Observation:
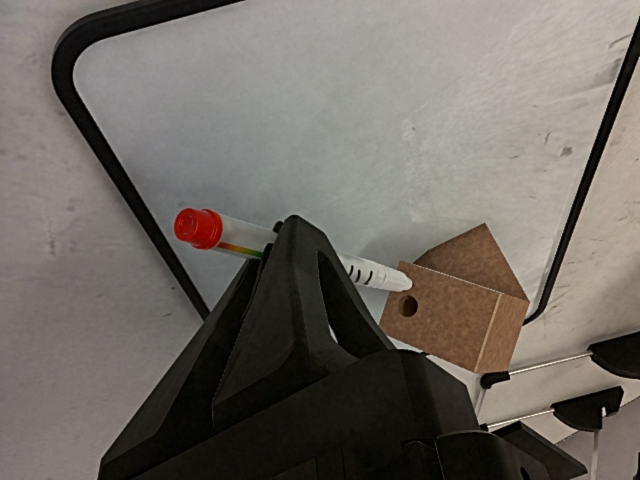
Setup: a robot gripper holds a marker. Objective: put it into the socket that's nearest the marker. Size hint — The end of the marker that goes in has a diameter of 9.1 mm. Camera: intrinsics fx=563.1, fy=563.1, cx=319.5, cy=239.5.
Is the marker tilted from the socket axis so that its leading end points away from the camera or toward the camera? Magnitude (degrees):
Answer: Away, 1°
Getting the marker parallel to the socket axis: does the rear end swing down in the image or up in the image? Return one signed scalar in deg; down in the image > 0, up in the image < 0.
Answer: 1
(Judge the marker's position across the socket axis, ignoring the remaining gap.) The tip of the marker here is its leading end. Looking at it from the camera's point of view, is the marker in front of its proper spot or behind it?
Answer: front
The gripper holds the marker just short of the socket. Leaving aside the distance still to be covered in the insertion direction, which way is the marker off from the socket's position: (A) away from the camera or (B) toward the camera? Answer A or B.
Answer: B
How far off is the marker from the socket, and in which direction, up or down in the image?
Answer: 9 mm up
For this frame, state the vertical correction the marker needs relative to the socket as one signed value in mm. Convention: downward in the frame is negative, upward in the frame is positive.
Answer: -9 mm
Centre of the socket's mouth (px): (407, 306)
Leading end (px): (413, 285)
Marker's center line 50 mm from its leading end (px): (354, 269)
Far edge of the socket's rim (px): (397, 304)
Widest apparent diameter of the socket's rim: 22 px
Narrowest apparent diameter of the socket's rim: 20 px
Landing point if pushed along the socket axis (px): (425, 288)
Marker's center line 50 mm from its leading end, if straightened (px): (352, 271)
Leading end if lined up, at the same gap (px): (394, 304)
